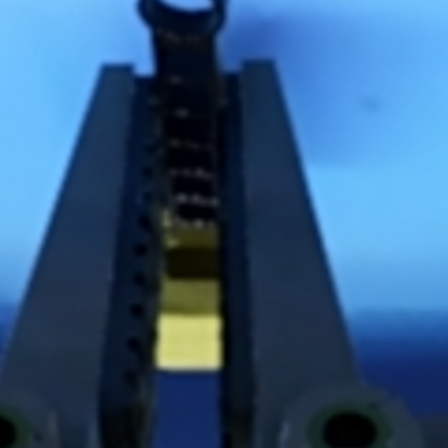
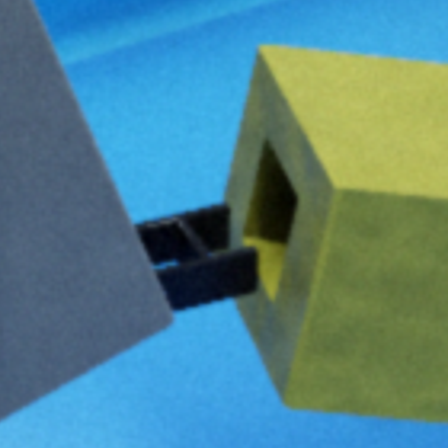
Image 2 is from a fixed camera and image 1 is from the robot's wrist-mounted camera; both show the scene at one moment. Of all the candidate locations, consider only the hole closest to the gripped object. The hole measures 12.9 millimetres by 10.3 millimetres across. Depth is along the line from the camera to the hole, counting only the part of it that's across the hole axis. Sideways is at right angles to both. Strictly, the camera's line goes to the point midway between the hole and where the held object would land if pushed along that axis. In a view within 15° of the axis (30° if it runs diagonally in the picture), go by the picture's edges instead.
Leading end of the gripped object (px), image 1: (199, 228)
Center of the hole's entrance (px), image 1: (211, 247)
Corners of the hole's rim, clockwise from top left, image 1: (165, 211), (255, 214), (258, 283), (165, 281)
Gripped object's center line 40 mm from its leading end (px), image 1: (186, 34)
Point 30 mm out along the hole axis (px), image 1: (252, 177)
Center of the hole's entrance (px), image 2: (269, 218)
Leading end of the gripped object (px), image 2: (241, 246)
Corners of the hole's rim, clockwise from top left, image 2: (265, 135), (298, 198), (273, 304), (241, 238)
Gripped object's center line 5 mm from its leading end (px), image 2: (188, 259)
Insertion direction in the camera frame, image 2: [0.98, 0.10, 0.17]
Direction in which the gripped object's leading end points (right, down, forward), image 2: [0.95, -0.22, 0.20]
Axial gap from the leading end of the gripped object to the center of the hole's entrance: 2.6 mm
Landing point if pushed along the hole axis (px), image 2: (269, 249)
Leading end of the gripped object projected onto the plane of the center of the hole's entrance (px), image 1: (196, 233)
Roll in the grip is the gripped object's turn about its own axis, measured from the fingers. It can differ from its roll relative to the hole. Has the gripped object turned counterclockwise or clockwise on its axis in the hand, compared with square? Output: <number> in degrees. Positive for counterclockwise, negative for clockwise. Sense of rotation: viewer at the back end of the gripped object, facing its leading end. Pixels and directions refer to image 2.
-9
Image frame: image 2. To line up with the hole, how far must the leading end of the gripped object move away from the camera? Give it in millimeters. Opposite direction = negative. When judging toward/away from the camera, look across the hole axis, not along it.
1.1
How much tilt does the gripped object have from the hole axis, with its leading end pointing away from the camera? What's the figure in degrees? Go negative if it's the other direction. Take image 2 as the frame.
3
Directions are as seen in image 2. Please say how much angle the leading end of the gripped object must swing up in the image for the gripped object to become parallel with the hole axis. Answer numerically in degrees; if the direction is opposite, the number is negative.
-18
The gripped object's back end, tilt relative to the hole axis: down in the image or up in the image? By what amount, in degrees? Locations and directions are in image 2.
Down, 18°
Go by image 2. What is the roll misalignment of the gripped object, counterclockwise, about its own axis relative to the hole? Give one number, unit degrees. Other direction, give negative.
-11
